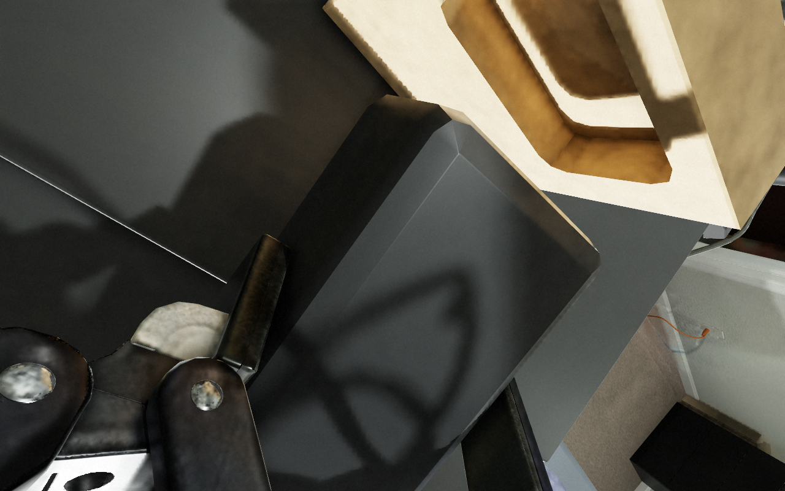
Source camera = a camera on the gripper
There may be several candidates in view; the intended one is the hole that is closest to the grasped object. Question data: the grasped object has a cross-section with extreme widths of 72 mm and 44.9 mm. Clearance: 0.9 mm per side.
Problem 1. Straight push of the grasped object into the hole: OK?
Not yet. Swing the grasped object's tail end 10.4° nearer to the camera, pivoting on its leading end. Then push it straight in.
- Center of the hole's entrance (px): x=555, y=94
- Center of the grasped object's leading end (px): x=499, y=171
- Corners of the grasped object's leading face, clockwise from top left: x=392, y=91, x=460, y=102, x=604, y=249, x=521, y=208
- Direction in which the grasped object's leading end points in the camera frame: [0.59, -0.80, -0.12]
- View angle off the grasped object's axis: 79.3°
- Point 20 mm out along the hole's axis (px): x=513, y=150
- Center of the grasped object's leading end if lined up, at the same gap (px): x=498, y=170
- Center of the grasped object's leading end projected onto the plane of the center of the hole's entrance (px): x=557, y=94
